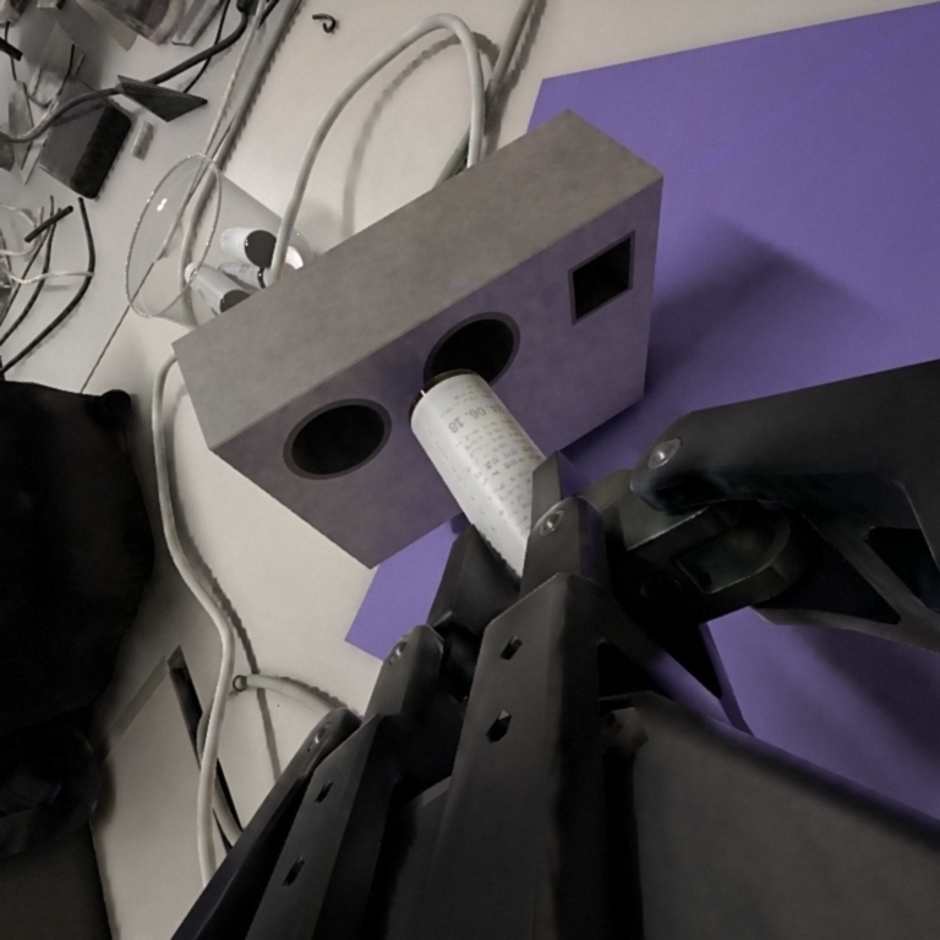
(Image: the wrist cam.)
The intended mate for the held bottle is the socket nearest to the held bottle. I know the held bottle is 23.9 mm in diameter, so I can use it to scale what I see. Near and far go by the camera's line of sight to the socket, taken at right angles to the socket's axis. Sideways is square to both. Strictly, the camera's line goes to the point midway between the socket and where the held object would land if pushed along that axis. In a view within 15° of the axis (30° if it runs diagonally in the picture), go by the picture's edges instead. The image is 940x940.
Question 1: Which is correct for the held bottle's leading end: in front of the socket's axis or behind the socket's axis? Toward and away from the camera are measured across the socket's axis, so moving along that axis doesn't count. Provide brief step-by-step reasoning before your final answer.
Leading end at (444, 400), socket at (473, 359)
Gap along the axis ≈ 12.2 mm
Pushed straight in, it lands at (425, 372)
Its miss has a component of 18.9 px toward the viewer
Scale that way ≈ 2.22 px/mm
Offset = 18.9 / 2.22 = 8.5 mm
Final answer: in front
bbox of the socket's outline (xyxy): [430, 319, 513, 396]
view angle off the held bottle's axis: 52 deg
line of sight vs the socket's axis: 51 deg
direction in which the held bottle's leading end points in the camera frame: [-0.48, -0.71, 0.51]
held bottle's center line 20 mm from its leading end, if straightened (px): (480, 451)
